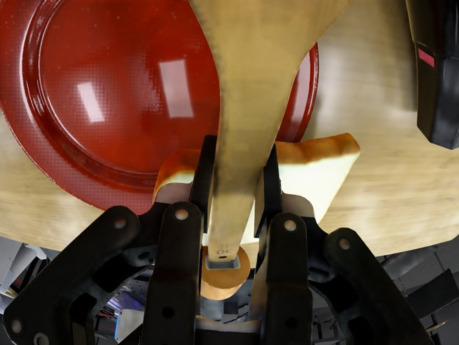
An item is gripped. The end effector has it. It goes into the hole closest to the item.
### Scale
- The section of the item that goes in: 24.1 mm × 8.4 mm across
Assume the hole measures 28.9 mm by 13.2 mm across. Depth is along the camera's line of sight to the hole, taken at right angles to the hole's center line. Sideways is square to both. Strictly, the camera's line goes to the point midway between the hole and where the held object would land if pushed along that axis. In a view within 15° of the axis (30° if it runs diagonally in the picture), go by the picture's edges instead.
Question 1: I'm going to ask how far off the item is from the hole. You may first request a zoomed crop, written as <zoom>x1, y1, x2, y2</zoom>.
<zoom>180, 180, 280, 280</zoom>
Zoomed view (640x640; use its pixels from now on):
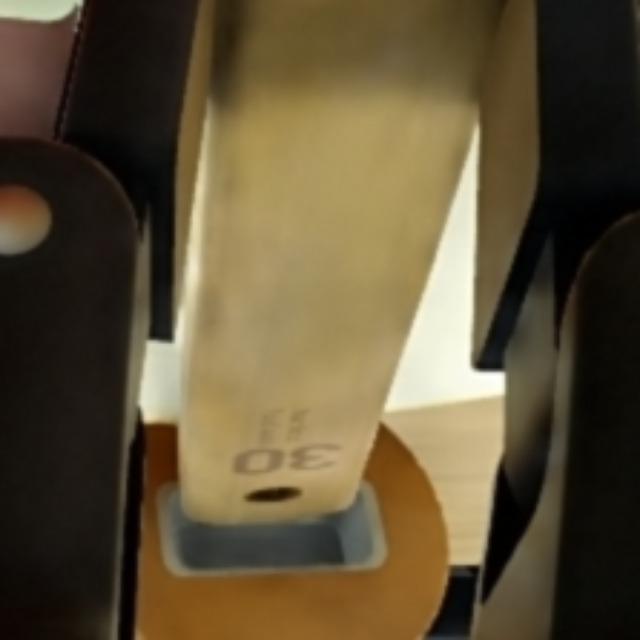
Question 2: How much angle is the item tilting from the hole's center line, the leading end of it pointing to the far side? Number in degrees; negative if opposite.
15
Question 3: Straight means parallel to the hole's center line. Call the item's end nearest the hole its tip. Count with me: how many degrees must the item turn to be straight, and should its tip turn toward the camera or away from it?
15 degrees, toward the camera.
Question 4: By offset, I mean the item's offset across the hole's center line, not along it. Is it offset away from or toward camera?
Away
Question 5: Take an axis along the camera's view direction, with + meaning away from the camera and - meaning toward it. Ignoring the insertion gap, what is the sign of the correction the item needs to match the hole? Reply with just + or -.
-
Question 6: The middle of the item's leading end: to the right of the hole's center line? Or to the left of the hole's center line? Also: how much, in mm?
3 mm left
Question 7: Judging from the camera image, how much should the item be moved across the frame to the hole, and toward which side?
3 mm toward the right
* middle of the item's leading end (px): (265, 497)
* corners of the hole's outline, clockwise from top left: (167, 487), (360, 483), (377, 563), (178, 570)
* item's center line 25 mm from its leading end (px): (275, 443)
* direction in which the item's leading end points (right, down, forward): [-0.08, 0.60, 0.80]
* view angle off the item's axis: 17°
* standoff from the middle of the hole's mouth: 2 mm
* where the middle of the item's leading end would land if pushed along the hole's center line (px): (262, 503)
